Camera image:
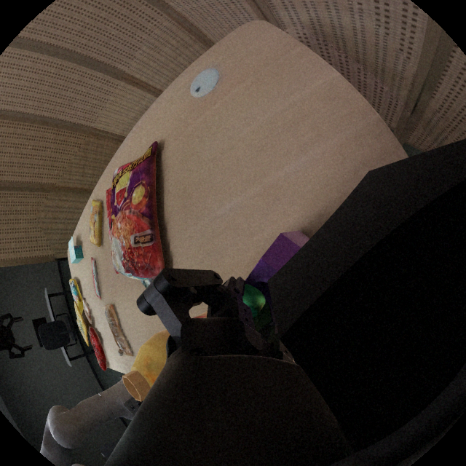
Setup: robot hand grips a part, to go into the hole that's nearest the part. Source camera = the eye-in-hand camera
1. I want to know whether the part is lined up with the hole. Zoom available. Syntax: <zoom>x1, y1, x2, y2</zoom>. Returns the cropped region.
<zoom>200, 220, 300, 320</zoom>
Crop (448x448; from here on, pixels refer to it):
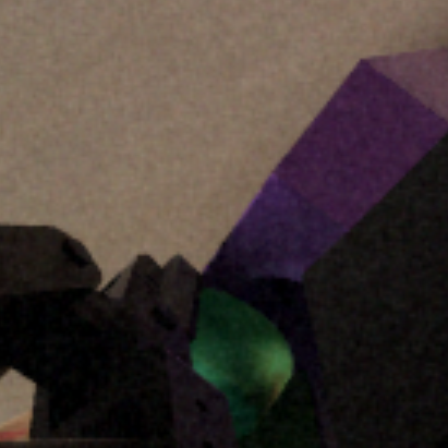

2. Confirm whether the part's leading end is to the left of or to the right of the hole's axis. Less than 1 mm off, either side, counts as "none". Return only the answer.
left

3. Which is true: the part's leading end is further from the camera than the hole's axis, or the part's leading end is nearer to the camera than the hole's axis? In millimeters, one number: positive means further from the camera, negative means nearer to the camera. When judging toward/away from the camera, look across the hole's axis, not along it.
9.6

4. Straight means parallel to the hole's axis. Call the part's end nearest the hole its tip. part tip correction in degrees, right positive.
3

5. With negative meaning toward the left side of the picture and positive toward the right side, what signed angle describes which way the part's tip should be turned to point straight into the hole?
+3°

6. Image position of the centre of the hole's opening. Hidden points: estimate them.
(304, 336)

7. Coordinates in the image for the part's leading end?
(229, 336)

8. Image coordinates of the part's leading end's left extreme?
(167, 296)

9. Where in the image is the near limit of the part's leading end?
(250, 303)

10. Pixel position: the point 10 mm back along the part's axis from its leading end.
(206, 370)

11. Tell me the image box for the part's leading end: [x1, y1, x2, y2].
[166, 284, 295, 383]

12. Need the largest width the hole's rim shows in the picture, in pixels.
162 px

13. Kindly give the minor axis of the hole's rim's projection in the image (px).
88 px

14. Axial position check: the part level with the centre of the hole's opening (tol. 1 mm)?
no

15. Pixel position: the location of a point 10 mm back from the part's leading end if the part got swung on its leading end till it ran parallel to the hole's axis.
(204, 369)

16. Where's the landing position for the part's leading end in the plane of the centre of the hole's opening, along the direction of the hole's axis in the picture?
(240, 321)
